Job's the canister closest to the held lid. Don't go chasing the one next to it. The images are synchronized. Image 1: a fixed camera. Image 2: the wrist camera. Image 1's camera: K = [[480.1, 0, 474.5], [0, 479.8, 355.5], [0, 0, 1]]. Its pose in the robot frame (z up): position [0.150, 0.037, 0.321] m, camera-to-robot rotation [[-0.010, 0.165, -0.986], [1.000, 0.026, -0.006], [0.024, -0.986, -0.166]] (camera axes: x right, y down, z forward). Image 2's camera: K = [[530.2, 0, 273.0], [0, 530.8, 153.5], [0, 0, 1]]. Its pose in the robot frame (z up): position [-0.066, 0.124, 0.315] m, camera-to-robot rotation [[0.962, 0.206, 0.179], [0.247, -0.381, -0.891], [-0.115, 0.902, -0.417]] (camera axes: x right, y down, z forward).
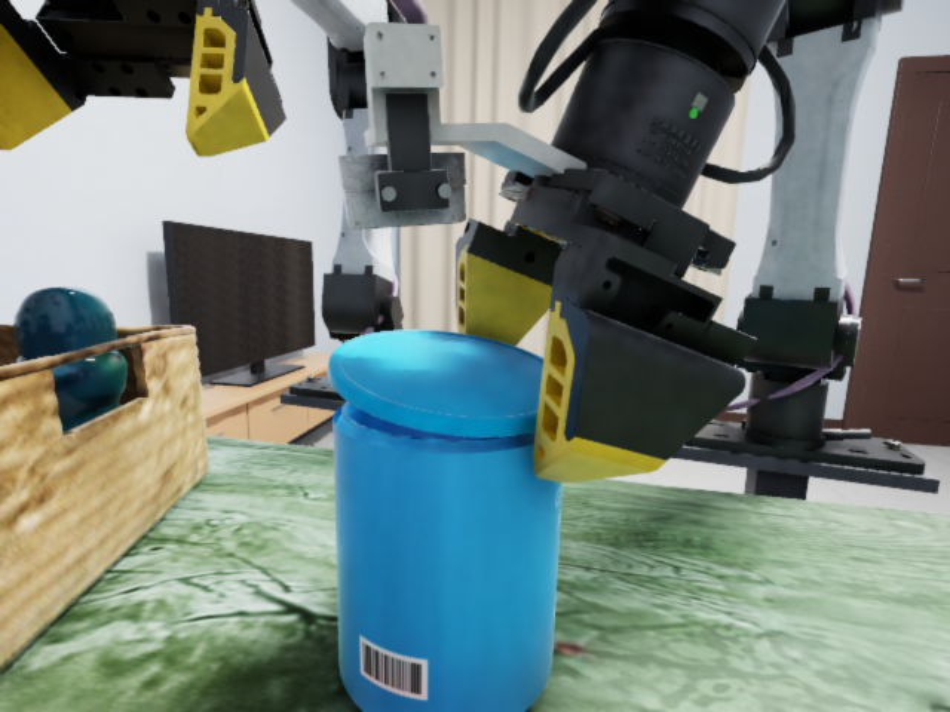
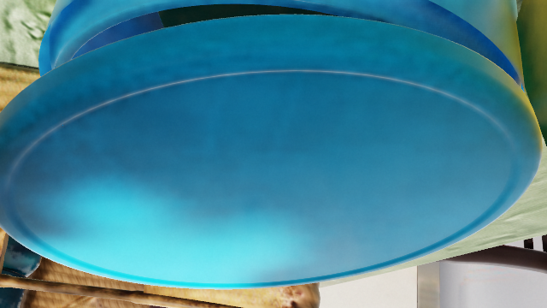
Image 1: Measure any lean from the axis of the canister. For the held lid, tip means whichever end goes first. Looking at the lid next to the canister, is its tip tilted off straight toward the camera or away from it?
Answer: Its tip is tilted off away from the camera.
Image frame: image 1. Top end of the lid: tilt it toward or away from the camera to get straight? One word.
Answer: away
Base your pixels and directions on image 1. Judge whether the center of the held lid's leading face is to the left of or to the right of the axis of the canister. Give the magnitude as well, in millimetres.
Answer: Right, 0.4 mm
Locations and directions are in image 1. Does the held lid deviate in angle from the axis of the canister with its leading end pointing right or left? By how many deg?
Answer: Left, 7 degrees
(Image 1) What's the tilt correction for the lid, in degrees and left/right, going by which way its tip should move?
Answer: 7° right
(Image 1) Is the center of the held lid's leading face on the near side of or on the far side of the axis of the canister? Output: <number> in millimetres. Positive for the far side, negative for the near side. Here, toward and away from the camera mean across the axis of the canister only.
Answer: 0.6
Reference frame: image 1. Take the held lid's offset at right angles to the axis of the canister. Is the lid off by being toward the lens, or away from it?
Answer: Away from the lens, 0.6 mm.
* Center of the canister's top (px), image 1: (451, 404)
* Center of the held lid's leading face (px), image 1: (452, 377)
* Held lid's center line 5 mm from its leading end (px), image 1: (454, 366)
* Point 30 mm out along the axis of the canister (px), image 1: (452, 334)
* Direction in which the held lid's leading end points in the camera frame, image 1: [-0.14, 0.94, 0.32]
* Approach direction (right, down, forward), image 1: [-0.02, 0.99, 0.17]
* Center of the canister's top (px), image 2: (274, 144)
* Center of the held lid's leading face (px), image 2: (265, 194)
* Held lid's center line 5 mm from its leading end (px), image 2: (267, 217)
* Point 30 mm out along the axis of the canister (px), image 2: (256, 288)
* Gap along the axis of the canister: 11.6 mm
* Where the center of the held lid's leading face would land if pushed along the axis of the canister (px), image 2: (272, 142)
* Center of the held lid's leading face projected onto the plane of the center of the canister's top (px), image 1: (452, 404)
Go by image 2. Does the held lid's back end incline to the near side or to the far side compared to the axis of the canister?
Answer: Near side
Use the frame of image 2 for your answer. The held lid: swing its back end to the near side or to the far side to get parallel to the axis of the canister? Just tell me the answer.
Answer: Far side
